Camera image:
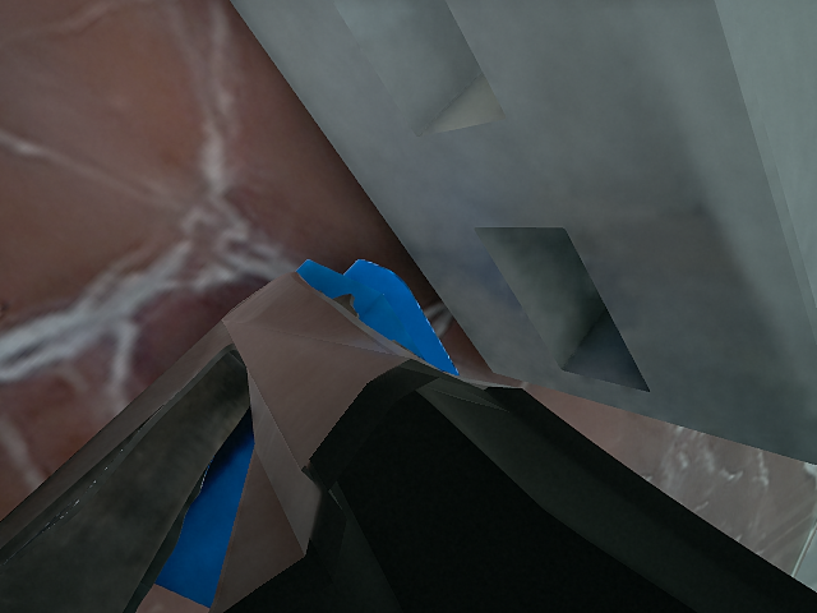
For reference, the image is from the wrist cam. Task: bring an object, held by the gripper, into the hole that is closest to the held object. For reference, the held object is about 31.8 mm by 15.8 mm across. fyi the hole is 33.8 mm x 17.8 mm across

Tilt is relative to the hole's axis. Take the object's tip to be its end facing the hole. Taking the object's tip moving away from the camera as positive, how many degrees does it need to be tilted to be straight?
3°

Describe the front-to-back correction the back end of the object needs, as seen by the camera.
Leaning toward the camera

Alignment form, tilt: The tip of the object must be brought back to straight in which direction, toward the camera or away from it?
The tip must be brought back 3° away from the camera.

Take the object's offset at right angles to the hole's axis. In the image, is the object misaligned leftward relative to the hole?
Yes

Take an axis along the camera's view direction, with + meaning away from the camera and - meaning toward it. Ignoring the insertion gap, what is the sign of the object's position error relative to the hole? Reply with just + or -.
-

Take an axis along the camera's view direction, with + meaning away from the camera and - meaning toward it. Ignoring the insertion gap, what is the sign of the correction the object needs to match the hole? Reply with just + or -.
+
